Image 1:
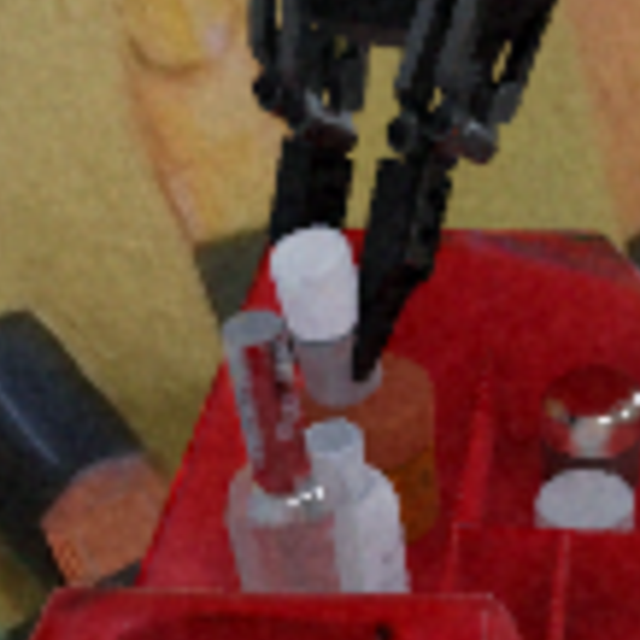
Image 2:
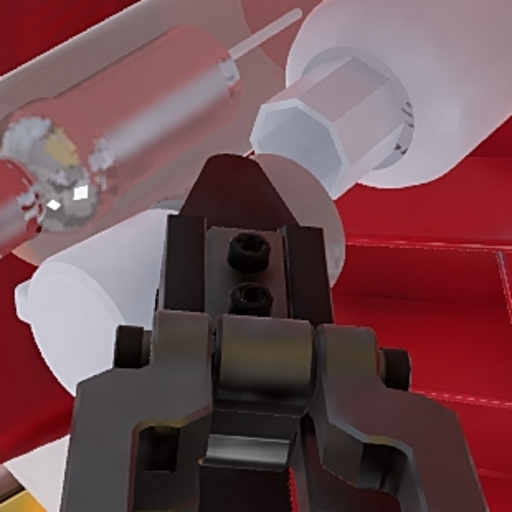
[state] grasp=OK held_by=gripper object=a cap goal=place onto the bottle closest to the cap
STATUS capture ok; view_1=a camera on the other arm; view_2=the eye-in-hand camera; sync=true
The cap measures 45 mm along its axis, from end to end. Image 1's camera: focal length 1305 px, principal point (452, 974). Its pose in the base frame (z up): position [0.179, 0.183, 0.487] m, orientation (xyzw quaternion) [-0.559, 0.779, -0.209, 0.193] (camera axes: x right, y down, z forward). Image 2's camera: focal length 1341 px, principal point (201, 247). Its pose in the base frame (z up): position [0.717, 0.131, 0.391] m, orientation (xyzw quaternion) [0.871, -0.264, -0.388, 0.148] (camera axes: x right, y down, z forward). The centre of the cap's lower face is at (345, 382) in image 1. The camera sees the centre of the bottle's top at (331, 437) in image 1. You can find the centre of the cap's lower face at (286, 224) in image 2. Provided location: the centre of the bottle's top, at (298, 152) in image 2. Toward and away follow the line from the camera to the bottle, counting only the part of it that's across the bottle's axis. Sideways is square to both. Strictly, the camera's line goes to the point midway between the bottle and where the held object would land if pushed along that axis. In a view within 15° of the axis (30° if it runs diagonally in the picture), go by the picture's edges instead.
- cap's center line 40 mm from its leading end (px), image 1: (311, 266)
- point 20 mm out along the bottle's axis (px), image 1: (322, 381)
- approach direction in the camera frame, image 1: [0.07, 0.54, 0.84]
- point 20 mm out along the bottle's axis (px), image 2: (229, 204)
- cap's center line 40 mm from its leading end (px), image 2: (103, 325)
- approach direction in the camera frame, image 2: [0.60, -0.46, 0.66]
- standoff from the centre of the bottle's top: 15.6 mm
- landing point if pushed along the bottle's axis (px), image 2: (338, 183)
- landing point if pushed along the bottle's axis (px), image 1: (351, 426)
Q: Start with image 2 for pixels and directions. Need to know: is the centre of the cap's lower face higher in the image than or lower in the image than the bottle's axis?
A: lower
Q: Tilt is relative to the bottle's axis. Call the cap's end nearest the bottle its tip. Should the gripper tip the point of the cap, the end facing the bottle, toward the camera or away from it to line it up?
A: Away from it
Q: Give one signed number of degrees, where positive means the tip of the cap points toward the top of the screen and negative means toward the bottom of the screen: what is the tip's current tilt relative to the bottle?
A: -8
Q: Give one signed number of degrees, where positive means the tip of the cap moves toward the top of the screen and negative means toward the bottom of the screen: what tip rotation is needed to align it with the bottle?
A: 8
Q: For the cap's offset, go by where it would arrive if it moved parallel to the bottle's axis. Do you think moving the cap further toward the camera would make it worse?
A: Yes
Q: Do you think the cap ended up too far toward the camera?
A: Yes
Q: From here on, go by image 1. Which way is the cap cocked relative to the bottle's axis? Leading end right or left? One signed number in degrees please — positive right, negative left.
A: +7
